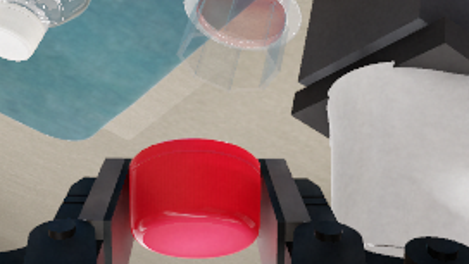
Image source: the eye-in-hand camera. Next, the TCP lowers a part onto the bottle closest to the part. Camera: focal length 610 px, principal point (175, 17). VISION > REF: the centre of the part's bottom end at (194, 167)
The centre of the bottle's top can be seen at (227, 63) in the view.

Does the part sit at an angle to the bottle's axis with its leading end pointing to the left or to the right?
left

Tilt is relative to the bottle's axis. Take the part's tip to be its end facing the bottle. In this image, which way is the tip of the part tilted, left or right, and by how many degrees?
Left, 14.7 degrees

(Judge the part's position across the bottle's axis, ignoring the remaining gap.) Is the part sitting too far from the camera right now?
Yes
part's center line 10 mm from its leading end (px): (194, 207)
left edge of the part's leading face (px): (130, 163)
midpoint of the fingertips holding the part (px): (195, 205)
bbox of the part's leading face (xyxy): [130, 137, 259, 193]
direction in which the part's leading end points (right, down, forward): [0.02, -0.78, 0.63]
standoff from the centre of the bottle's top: 23.5 mm
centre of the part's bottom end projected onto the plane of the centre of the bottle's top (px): (217, 89)
